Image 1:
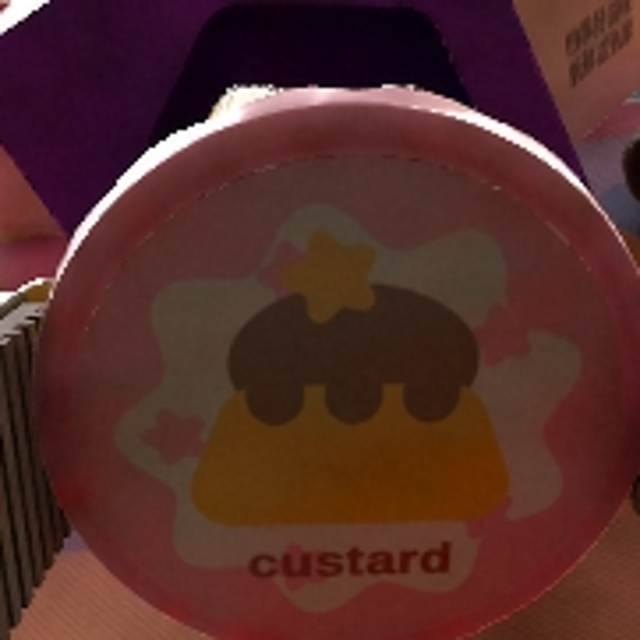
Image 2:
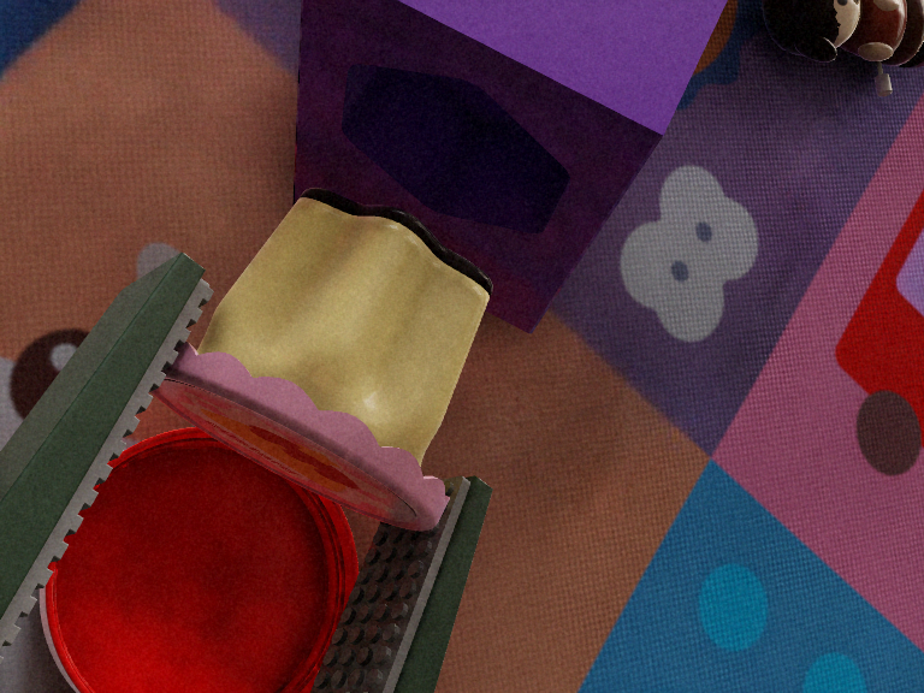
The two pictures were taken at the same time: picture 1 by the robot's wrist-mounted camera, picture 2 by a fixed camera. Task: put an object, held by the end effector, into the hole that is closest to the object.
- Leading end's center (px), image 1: [325, 247]
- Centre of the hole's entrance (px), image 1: [321, 192]
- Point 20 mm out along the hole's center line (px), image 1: [325, 244]
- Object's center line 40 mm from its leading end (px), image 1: [351, 419]
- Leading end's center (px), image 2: [398, 251]
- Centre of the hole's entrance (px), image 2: [450, 153]
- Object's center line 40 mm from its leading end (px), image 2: [293, 442]
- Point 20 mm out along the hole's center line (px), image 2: [404, 237]
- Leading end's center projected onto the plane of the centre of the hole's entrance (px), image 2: [452, 153]
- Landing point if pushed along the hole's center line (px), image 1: [320, 187]
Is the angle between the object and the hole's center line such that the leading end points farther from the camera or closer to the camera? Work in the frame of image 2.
Closer
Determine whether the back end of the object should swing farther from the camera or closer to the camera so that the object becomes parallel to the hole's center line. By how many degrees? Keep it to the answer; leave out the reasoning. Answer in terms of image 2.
Closer, 4°
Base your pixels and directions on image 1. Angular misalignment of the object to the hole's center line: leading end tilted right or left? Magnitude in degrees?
Left, 1°
